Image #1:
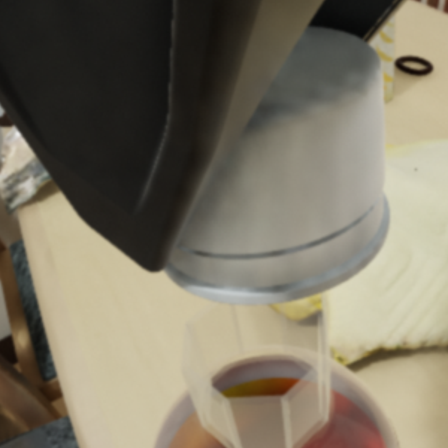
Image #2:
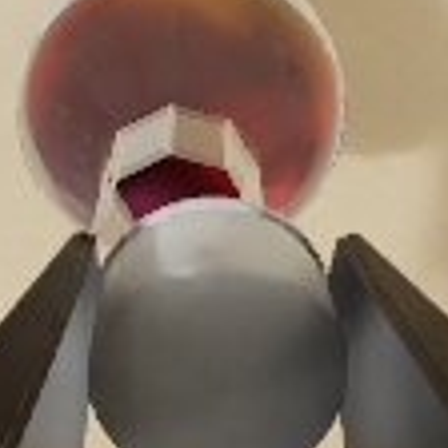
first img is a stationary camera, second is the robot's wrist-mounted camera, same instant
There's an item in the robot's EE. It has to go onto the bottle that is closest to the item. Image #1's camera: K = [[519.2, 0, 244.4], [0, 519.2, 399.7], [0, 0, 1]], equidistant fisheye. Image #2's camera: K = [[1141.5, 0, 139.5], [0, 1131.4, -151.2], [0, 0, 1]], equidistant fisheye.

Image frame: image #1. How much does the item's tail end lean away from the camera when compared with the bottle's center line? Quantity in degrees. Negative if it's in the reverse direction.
3.0
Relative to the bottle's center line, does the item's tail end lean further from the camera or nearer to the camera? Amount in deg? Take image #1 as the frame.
3.0 degrees further
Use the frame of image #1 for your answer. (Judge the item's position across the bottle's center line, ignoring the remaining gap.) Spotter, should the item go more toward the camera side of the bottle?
Yes
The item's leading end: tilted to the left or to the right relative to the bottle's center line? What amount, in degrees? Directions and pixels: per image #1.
3.4 degrees right
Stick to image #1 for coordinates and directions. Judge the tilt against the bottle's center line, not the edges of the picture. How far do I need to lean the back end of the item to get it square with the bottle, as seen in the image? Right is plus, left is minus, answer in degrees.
3.4°
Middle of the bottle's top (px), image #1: (254, 340)
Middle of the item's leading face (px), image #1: (270, 222)
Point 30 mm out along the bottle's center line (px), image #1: (227, 191)
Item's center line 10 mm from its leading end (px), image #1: (258, 160)
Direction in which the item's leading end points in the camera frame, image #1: [0.18, 0.55, 0.82]
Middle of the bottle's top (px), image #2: (177, 223)
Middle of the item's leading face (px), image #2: (212, 305)
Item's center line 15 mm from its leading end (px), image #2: (214, 353)
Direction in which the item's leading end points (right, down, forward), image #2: [0.04, -0.02, 1.00]
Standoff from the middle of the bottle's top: 21.9 mm
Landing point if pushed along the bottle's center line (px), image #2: (210, 238)
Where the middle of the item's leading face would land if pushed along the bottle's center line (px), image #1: (281, 323)
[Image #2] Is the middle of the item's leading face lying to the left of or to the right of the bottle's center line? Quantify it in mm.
5.0 mm right
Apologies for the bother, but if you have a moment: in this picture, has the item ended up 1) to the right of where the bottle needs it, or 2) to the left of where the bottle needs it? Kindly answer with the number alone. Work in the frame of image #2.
1
